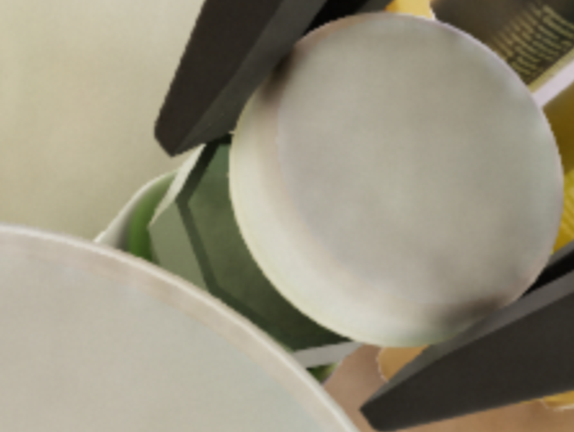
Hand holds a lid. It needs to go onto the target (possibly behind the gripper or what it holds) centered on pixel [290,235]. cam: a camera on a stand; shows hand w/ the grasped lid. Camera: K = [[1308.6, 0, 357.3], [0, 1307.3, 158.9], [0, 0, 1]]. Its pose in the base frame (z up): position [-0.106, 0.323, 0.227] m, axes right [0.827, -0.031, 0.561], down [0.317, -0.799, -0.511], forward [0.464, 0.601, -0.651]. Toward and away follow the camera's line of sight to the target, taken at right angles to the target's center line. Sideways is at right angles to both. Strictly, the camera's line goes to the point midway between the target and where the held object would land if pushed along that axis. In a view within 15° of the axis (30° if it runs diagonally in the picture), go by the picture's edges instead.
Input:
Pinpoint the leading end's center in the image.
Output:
(383, 190)
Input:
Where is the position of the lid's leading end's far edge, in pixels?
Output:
(478, 105)
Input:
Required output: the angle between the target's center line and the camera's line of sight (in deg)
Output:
45 degrees
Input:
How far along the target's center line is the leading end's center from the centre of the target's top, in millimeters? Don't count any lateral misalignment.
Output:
12.5 mm
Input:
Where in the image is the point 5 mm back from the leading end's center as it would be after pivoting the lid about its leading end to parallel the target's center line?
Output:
(412, 165)
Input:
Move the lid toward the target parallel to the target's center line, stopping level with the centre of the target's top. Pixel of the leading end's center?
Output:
(315, 248)
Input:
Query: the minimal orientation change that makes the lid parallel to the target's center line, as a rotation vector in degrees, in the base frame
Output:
[-12, 11, 0]
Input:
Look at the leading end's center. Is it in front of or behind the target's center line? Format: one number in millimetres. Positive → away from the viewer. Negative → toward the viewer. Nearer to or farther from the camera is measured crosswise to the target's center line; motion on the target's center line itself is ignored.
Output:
1.5
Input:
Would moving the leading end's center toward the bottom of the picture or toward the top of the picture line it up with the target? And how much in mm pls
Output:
up, 2.8 mm
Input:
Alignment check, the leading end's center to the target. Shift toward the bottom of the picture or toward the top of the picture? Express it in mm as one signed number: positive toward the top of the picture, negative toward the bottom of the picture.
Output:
2.8
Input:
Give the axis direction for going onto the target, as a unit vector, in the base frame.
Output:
[0.00, 0.00, -1.00]
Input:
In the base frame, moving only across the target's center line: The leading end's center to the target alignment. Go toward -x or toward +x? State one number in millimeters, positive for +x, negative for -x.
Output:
-3.1
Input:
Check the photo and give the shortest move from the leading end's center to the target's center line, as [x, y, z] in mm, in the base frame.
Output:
[-3.1, 0.6, 0.0]
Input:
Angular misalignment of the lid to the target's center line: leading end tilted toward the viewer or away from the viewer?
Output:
away
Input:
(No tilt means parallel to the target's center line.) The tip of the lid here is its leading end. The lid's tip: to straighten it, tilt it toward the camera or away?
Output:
Toward, by 16°.
